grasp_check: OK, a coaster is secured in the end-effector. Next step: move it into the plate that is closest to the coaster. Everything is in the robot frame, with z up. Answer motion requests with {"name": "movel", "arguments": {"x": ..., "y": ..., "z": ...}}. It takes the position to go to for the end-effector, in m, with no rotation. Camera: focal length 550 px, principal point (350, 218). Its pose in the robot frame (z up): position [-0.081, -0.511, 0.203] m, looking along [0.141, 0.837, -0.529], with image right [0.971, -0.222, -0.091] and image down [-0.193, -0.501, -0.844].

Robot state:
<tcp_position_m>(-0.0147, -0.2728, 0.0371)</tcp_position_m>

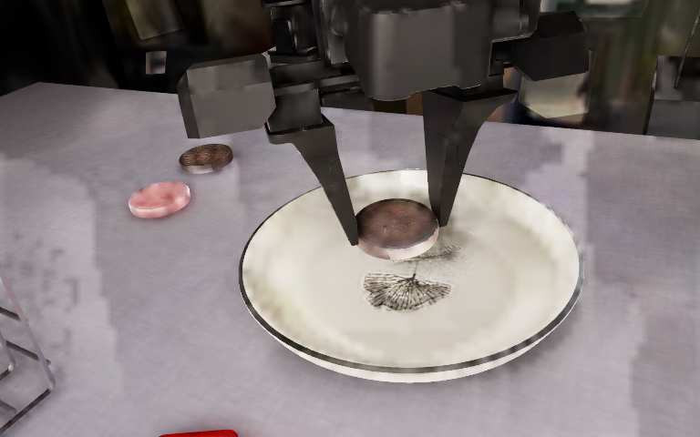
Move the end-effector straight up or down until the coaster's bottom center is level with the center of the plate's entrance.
{"name": "movel", "arguments": {"x": -0.0147, "y": -0.2728, "z": 0.0342}}

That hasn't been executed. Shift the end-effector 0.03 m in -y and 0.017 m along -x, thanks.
{"name": "movel", "arguments": {"x": -0.0317, "y": -0.3028, "z": 0.0371}}
